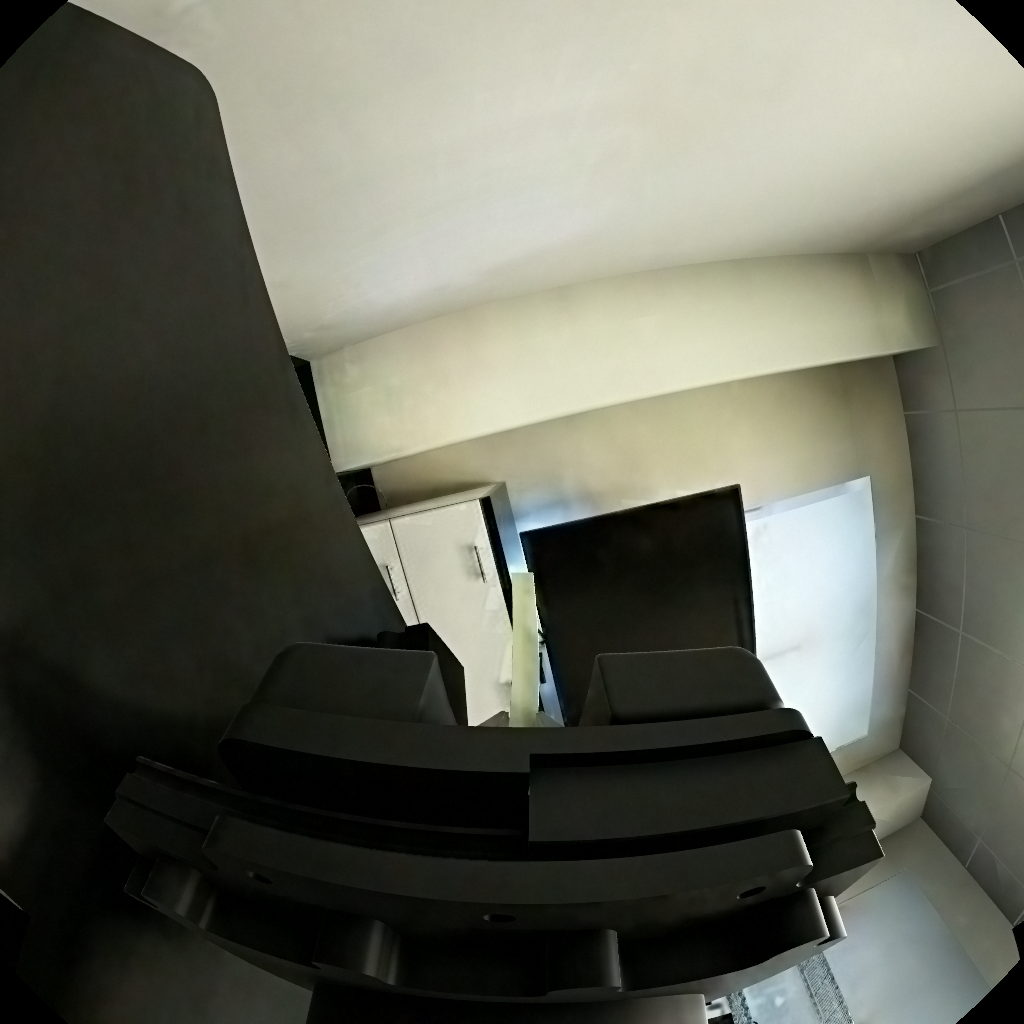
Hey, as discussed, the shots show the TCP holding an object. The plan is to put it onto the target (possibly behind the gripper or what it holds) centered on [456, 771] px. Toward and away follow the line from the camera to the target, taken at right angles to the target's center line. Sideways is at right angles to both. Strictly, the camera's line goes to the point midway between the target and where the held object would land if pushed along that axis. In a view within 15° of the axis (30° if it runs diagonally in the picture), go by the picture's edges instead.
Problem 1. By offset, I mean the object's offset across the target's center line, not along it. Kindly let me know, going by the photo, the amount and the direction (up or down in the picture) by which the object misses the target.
Up, 28.4 mm
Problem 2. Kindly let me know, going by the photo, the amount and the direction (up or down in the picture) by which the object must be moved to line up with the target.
Down, 28.4 mm
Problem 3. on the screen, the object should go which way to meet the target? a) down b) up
a
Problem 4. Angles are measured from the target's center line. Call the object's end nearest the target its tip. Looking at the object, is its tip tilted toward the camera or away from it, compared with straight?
toward
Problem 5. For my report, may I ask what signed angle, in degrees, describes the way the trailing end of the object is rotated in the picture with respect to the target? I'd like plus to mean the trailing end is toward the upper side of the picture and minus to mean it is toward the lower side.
-11.3°
